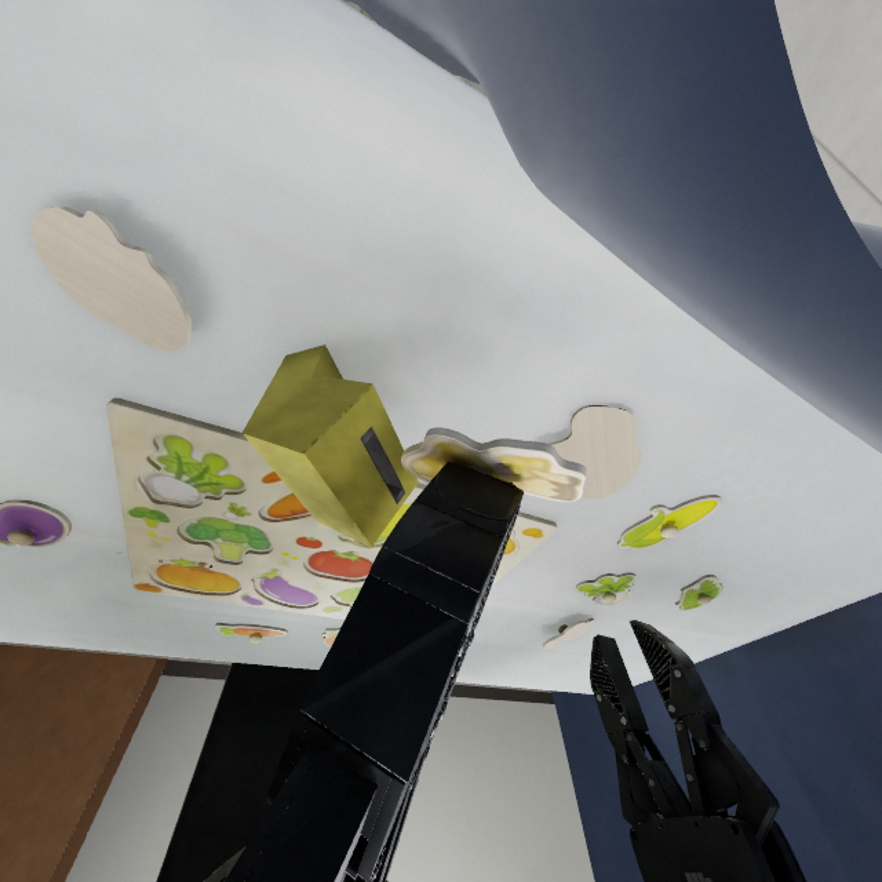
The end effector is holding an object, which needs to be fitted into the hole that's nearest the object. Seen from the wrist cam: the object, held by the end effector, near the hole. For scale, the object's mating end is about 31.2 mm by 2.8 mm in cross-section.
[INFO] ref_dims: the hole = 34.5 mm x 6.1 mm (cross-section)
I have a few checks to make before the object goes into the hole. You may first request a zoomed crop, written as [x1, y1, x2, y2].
[270, 290, 660, 680]
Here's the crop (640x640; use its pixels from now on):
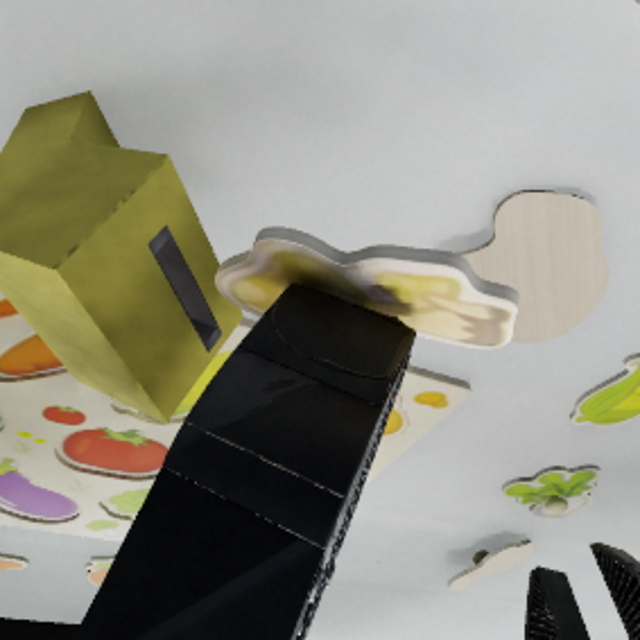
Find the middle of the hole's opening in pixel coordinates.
[189, 293]
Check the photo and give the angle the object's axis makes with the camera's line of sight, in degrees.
44.8 degrees
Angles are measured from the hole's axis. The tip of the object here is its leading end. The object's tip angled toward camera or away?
away
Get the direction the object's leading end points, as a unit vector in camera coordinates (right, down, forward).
[-0.76, 0.05, 0.65]
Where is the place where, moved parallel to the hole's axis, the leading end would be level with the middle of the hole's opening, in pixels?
[190, 284]
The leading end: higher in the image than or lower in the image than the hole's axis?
Higher
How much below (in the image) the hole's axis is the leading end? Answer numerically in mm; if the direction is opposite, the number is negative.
-2.3
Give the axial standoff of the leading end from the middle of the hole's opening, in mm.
13.5 mm
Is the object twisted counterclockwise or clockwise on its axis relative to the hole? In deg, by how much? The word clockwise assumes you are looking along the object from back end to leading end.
Counterclockwise, 16.2 degrees
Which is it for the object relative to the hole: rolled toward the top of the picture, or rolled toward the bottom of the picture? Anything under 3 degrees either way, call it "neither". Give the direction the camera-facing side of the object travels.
Down
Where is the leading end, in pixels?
[231, 296]
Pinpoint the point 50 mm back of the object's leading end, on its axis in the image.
[420, 296]
